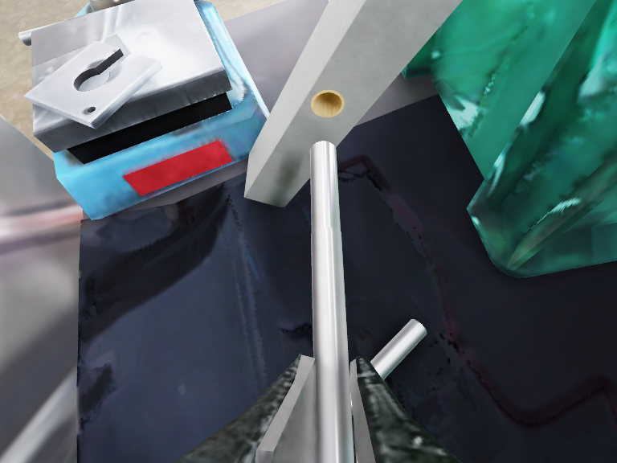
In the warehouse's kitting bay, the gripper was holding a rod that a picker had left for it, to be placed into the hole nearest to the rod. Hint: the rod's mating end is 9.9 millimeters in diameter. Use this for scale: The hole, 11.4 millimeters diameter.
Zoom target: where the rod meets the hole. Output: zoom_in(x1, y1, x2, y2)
zoom_in(200, 50, 420, 270)
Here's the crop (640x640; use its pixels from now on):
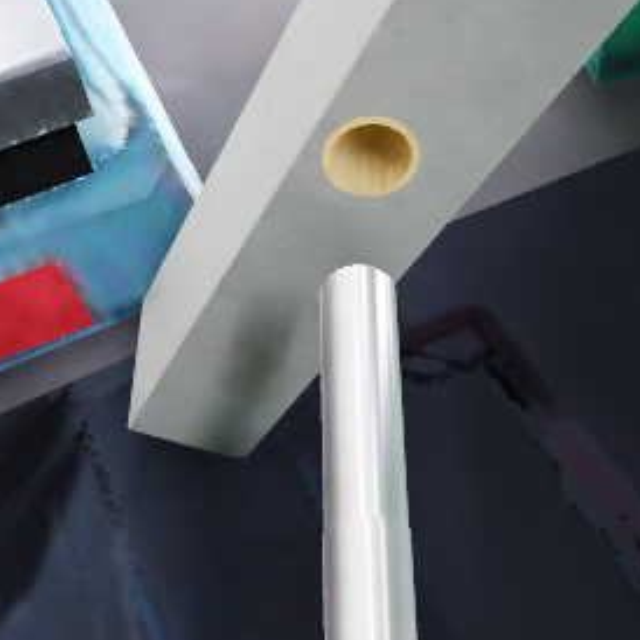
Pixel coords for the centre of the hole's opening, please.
(371, 158)
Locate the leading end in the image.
(357, 285)
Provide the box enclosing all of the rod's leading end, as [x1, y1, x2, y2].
[319, 260, 395, 307]
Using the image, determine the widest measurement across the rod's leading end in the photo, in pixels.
76 px
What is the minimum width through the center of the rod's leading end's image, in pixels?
46 px
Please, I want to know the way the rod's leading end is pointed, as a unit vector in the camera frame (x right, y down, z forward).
[-0.01, -0.93, 0.37]
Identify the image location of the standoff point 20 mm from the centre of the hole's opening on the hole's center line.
(374, 264)
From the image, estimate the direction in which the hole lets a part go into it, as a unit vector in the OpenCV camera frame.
[0.01, -0.88, 0.47]
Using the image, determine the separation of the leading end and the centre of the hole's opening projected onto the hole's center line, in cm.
2.2 cm
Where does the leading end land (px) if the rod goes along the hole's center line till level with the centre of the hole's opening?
(355, 168)
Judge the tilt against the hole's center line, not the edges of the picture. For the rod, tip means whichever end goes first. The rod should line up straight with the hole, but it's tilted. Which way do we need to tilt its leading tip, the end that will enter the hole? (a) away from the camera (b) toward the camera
a
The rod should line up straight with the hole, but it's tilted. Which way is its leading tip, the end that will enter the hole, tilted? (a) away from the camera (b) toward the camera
b
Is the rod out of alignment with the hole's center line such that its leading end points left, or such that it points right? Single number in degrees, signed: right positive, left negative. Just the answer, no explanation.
-1
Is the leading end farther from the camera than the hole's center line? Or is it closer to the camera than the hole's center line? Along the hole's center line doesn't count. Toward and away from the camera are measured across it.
Farther
